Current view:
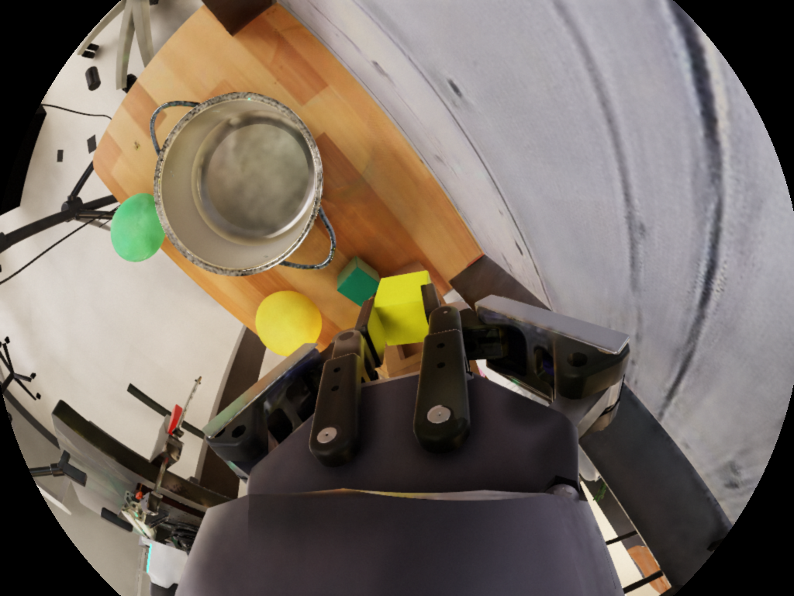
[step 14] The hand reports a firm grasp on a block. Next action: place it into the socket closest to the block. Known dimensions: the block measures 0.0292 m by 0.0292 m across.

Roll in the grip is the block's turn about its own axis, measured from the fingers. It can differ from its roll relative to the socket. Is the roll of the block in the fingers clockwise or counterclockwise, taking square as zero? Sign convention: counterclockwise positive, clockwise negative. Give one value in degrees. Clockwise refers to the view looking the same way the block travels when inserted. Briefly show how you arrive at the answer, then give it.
Across its leading end, its midline runs from (390, 329) to (437, 323)
Square in the fingers, that would run from (390, 332) to (437, 320)
So it's rolled about 10° clockwise
Final answer: -10

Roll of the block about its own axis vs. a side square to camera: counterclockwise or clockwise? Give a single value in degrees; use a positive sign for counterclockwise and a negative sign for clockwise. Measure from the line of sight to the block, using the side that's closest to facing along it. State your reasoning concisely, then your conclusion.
Across its leading end, its midline runs from (390, 329) to (437, 323)
Square to the camera, that would run from (390, 334) to (436, 319)
So it's rolled about 16° clockwise
Final answer: -16

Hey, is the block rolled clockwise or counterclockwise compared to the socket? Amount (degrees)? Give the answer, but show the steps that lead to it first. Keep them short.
Across its leading end, its midline runs from (390, 329) to (437, 323)
Matched to the socket, that would run from (391, 334) to (436, 318)
So it's rolled about 18° clockwise
Final answer: Clockwise, 18 degrees

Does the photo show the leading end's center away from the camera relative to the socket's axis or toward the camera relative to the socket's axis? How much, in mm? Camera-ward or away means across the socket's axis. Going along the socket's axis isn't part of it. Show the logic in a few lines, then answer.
Leading end at (413, 326), socket at (418, 333)
Gap along the axis ≈ 18.5 mm
Pushed straight in, it lands at (424, 346)
Its miss has a component of 14.3 px toward the camera
Scale that way ≈ 0.99 px/mm
Offset = 14.3 / 0.99 = 14.4 mm
Final answer: Toward, 14.4 mm

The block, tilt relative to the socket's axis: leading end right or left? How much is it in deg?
Left, 7 degrees

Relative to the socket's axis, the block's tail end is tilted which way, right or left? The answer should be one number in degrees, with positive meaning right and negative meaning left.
7

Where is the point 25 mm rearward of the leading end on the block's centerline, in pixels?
(403, 293)

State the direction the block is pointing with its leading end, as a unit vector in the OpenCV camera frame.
[0.27, 0.79, 0.55]

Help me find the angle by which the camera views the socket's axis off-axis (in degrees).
50 degrees

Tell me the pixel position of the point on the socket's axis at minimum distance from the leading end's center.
(408, 313)

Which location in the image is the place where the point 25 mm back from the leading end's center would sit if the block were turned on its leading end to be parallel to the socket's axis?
(397, 295)
